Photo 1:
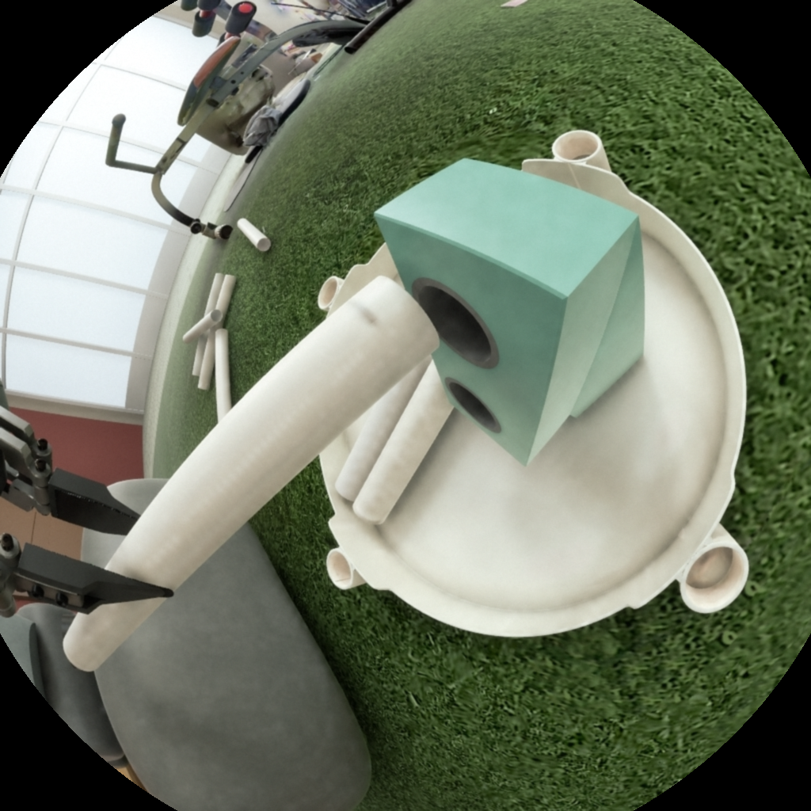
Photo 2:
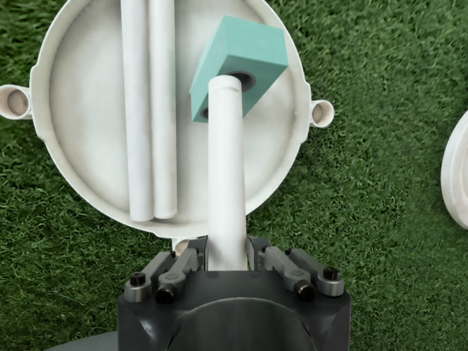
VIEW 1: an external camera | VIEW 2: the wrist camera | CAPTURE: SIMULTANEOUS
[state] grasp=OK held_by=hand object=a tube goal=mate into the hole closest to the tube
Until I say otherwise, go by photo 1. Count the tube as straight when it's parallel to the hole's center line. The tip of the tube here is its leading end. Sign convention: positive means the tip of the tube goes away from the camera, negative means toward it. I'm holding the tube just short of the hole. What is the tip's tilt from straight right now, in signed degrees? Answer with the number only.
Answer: -2.8

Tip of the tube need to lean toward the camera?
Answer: No

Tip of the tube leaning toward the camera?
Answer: Yes

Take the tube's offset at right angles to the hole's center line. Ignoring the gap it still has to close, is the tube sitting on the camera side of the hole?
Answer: No

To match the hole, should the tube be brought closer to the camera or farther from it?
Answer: Closer

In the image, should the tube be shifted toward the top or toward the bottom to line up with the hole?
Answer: Toward the bottom

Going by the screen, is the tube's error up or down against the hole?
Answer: The error is up on the screen.

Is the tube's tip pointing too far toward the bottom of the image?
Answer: Yes

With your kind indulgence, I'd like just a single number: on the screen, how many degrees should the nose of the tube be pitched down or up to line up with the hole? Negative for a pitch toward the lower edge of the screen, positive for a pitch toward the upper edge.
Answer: +1.8°

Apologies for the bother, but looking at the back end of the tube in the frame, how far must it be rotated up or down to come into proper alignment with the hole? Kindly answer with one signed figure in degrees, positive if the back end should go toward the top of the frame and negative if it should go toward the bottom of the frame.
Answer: -1.8°
